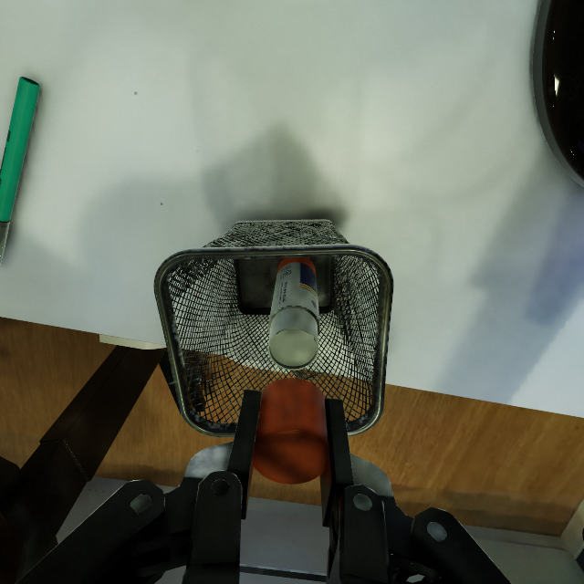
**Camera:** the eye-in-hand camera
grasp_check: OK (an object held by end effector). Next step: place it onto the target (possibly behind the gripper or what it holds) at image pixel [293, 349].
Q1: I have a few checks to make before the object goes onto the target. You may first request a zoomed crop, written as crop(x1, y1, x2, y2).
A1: crop(170, 270, 410, 510)
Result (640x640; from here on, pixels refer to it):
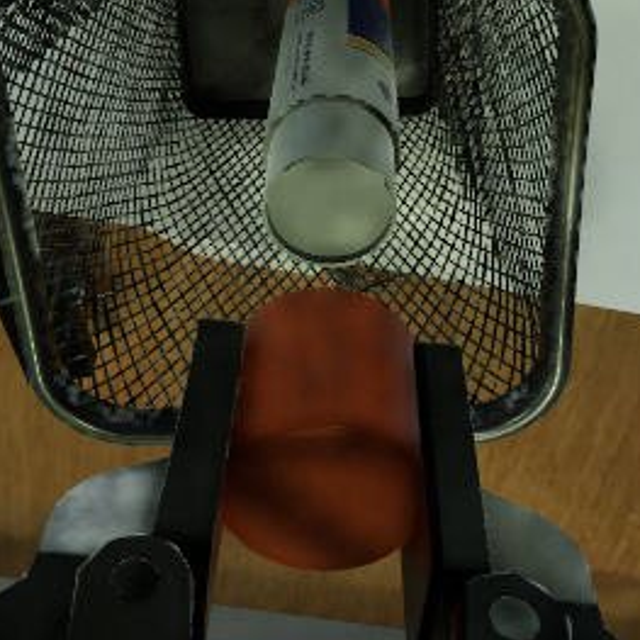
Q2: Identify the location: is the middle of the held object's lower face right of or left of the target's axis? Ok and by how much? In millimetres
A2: 0 mm
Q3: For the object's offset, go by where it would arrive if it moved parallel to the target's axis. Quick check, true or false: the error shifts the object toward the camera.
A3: False
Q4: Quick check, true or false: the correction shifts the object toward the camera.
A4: True
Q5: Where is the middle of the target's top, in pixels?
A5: (329, 212)
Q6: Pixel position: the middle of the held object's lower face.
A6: (325, 360)
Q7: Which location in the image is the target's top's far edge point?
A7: (327, 267)
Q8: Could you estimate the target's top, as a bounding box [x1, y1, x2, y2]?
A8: [261, 154, 396, 266]
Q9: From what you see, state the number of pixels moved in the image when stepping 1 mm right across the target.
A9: 5.7
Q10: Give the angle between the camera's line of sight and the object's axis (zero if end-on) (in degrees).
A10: 42
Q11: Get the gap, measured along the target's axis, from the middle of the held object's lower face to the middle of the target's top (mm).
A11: 31
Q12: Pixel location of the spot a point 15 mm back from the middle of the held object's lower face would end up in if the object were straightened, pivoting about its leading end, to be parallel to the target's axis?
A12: (322, 439)
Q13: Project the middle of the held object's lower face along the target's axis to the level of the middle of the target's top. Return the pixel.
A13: (330, 236)
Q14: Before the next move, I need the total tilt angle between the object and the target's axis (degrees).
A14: 0
